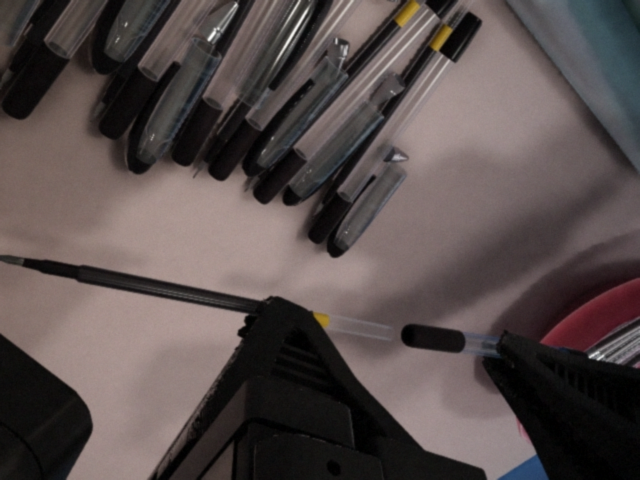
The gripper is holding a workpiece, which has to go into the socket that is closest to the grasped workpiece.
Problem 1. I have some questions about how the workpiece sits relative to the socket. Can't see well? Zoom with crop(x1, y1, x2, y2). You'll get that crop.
crop(310, 270, 440, 400)
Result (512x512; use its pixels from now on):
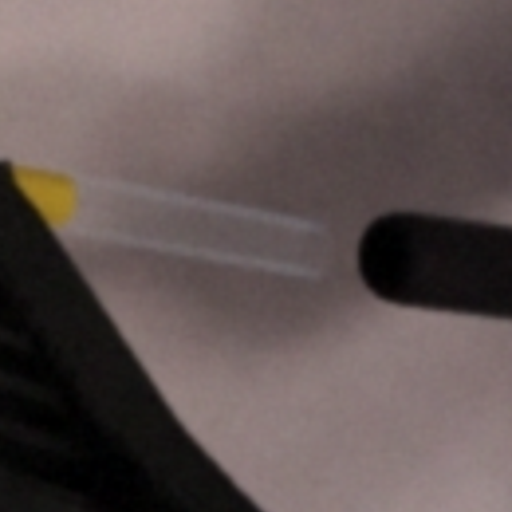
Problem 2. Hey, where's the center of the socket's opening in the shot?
(386, 255)
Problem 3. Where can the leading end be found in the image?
(315, 250)
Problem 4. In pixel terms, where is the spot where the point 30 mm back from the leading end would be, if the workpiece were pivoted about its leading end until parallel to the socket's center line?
(58, 207)
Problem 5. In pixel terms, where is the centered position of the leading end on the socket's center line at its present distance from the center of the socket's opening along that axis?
(318, 243)
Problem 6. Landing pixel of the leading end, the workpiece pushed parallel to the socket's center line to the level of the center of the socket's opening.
(383, 262)
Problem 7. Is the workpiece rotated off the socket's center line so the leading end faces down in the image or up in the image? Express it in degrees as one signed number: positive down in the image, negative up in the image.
+1
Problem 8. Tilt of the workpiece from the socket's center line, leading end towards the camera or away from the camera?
away
